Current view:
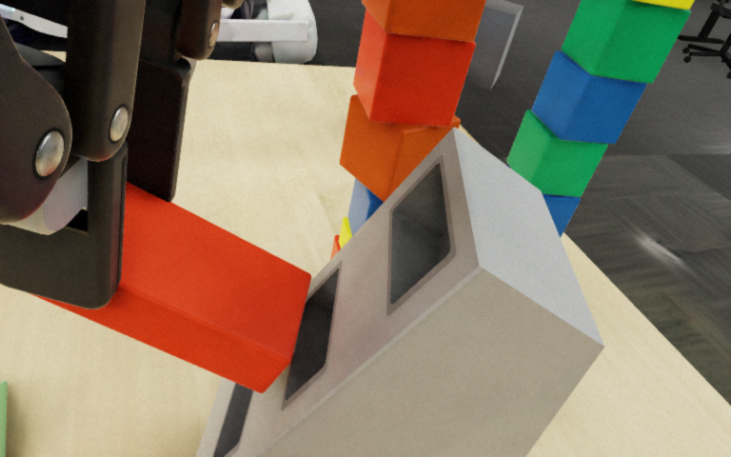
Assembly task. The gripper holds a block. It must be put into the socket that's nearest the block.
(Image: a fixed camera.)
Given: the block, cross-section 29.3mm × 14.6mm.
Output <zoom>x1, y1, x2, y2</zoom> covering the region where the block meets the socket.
<zoom>0, 117, 340, 457</zoom>
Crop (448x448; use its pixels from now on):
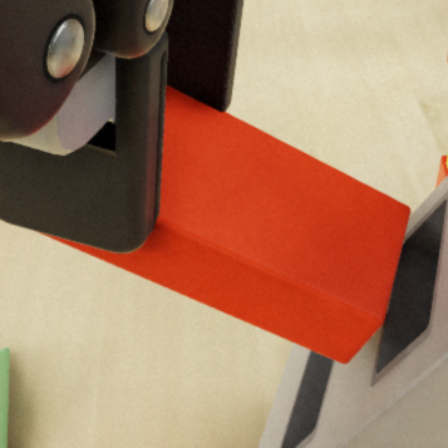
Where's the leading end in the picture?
[382, 282]
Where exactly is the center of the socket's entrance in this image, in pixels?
[413, 280]
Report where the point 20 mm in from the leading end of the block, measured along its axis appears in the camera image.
[283, 235]
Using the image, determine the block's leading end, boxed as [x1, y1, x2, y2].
[346, 206, 413, 368]
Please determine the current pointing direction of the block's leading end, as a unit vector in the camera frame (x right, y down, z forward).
[0.84, 0.47, 0.26]
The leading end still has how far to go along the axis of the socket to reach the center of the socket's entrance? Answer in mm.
4.3 mm
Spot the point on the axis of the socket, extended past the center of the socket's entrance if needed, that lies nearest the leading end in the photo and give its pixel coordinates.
[393, 270]
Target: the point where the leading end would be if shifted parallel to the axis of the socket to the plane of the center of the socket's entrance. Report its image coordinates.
[401, 292]
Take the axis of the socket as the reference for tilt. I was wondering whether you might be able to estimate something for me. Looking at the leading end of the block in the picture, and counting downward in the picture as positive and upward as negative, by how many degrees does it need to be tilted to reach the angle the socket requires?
+2°
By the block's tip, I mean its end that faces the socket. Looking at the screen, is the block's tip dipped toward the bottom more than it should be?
No
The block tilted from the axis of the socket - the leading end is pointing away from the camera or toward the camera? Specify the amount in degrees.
4° toward
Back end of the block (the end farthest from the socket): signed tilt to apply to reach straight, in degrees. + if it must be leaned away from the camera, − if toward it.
-4°
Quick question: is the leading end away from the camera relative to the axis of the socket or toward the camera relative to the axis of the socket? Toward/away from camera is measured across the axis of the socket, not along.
Away
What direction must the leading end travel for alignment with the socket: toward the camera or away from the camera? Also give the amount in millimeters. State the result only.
3.0 mm toward
